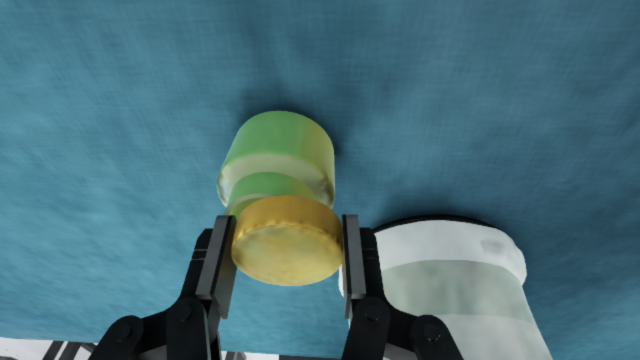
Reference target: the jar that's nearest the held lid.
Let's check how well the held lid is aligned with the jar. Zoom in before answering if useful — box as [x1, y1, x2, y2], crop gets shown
[170, 80, 410, 320]
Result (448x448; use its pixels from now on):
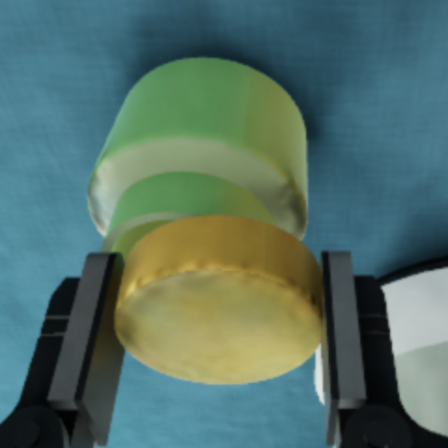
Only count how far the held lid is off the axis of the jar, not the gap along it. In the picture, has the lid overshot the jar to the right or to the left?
It has overshot to the right.
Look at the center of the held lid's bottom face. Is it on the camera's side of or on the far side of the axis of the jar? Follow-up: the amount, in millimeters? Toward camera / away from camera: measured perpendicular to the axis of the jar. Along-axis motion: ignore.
2.3 mm to the camera's side
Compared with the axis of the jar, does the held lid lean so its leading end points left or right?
Left
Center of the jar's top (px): x=186, y=270
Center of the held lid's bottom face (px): x=223, y=280
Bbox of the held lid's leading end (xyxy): [124, 214, 321, 334]
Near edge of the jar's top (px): x=194, y=213
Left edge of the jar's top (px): x=99, y=256
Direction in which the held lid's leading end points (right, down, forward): [0.00, -0.70, 0.71]
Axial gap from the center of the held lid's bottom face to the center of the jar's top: 3.1 mm
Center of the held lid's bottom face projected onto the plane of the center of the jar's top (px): x=225, y=270
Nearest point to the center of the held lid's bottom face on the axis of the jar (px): x=184, y=280
